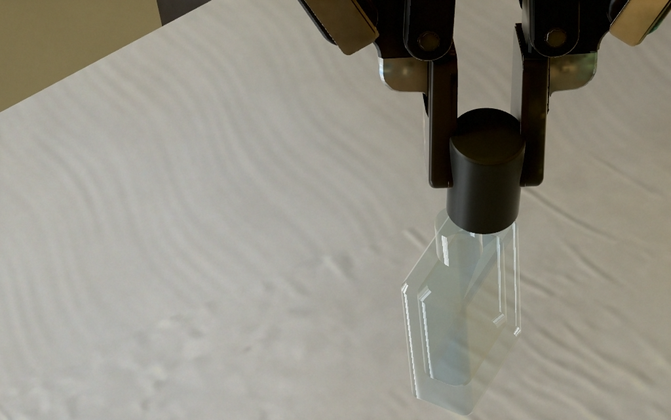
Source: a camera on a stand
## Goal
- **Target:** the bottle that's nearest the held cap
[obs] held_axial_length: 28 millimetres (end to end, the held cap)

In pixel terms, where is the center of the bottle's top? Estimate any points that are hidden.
[457, 222]
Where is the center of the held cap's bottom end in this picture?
[482, 206]
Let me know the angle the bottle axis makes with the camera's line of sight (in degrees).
43
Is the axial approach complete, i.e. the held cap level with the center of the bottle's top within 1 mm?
No
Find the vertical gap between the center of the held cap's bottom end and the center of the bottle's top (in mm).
6.7
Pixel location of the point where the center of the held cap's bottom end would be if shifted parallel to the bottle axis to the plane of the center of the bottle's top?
[483, 223]
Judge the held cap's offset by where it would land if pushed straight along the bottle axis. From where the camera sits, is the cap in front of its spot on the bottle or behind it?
in front
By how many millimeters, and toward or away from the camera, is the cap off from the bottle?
1.1 mm toward the camera.
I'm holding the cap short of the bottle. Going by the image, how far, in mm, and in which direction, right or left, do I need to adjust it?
6.7 mm, left
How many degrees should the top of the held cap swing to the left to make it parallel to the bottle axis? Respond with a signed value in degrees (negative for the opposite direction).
+5
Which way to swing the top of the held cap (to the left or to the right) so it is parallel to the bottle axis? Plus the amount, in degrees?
5° left
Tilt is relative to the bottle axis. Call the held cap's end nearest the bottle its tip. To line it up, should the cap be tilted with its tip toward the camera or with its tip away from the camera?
Tilt it 2° with its tip toward the camera.
